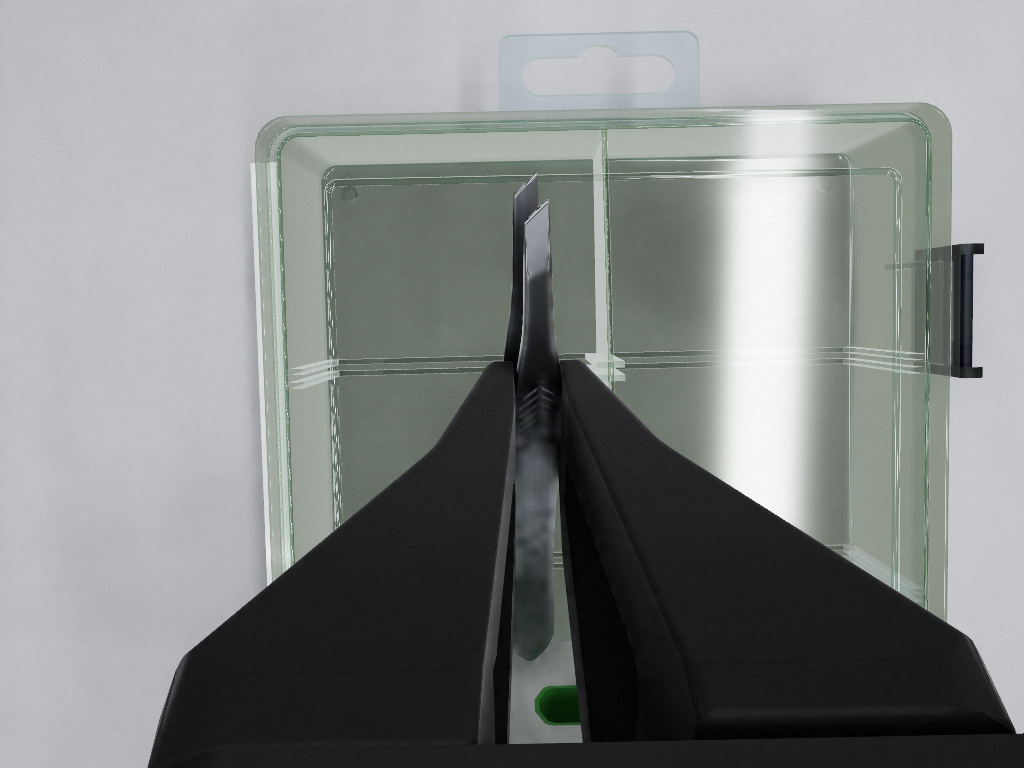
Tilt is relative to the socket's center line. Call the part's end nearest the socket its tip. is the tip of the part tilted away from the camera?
yes

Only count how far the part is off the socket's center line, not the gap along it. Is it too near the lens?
No

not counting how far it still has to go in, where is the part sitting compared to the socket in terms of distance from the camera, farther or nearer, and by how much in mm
farther, 5 mm

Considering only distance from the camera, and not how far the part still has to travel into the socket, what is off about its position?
It is too far from the camera

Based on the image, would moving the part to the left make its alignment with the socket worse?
Yes
